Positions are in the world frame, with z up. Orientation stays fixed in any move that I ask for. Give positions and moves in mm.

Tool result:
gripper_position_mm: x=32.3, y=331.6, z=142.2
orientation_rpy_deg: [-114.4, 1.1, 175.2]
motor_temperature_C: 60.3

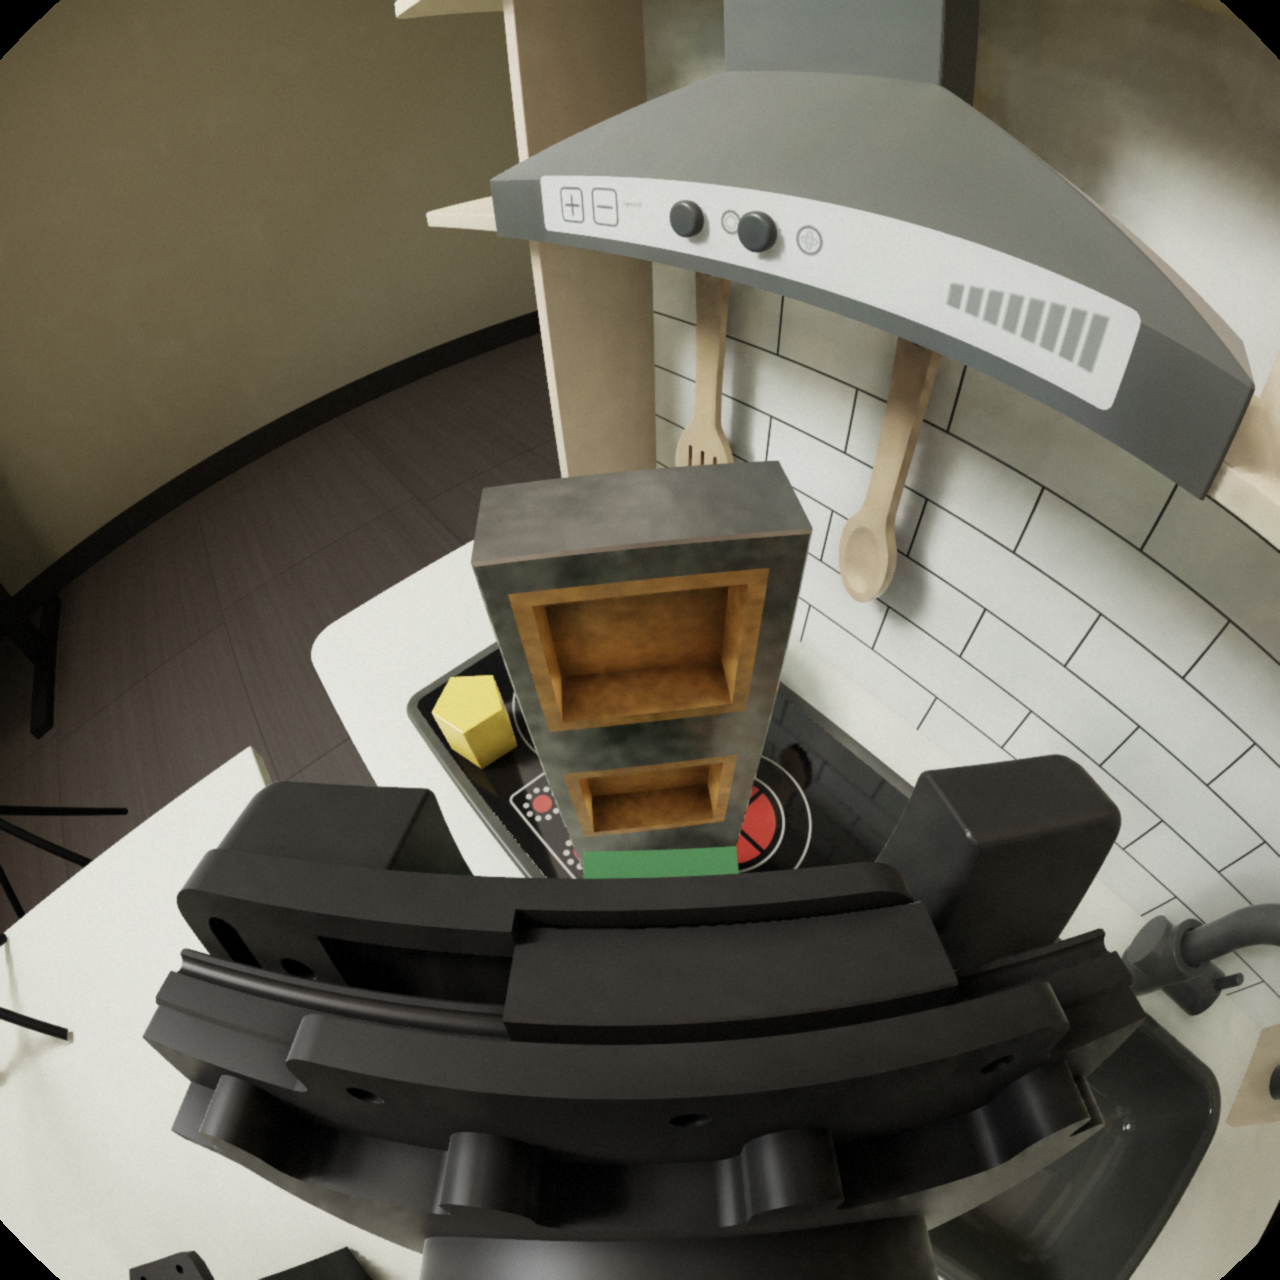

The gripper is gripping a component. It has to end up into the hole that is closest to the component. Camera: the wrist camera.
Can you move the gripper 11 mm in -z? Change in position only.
x=0.0, y=0.0, z=-11.0
